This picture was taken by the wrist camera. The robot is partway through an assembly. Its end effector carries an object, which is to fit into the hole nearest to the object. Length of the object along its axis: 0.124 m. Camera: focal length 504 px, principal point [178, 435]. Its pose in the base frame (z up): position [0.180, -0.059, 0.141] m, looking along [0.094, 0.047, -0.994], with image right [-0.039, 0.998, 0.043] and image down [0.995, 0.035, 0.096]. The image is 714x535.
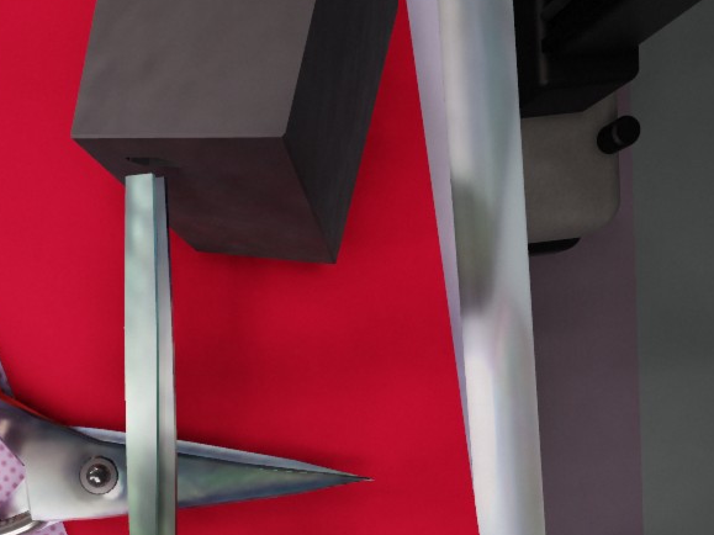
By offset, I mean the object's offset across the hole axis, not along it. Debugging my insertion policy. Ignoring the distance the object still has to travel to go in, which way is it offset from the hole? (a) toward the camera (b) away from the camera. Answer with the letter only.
a
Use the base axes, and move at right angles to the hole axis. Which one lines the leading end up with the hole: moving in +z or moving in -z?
-z
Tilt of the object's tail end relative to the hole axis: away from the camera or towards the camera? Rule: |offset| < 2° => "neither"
Away
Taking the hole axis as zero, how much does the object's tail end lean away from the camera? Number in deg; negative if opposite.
7
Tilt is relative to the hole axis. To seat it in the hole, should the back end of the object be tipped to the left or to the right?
left
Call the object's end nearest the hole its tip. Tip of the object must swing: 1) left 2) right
2
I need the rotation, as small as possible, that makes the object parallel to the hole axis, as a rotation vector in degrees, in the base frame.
[-2, -8, -13]
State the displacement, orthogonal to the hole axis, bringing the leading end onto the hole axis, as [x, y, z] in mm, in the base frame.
[0.0, -0.1, -9.0]
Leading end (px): [145, 175]
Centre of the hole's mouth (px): [153, 162]
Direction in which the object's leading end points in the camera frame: [-0.01, -0.97, -0.24]
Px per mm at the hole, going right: 5.6
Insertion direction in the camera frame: [0.22, -0.97, -0.08]
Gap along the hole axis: 6 mm
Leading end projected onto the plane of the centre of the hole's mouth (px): [153, 138]
